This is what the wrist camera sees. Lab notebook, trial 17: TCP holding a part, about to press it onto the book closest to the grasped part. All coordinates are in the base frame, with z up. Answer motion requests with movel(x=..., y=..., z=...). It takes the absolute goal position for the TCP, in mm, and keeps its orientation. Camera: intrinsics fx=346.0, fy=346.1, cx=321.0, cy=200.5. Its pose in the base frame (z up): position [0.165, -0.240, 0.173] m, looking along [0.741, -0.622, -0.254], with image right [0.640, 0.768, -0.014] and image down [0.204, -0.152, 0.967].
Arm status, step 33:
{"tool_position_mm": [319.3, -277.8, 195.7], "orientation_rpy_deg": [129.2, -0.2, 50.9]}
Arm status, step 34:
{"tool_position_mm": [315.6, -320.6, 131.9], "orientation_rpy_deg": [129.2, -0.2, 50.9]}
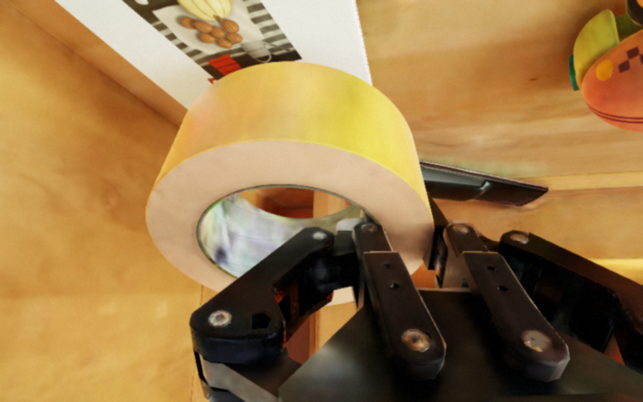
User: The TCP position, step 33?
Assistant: [319.3, -277.8, 195.7]
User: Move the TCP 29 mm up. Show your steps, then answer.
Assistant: Now at [315.6, -320.6, 131.9]
Move by [0.0, 0.0, 29.0]
x: 315.6 + 0.0 = 315.6
y: -320.6 + 0.0 = -320.6
z: 131.9 + 29.0 = 160.9
=> movel(x=315.6, y=-320.6, z=160.9)
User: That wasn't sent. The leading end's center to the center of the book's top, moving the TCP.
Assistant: movel(x=300.5, y=-328.7, z=90.6)
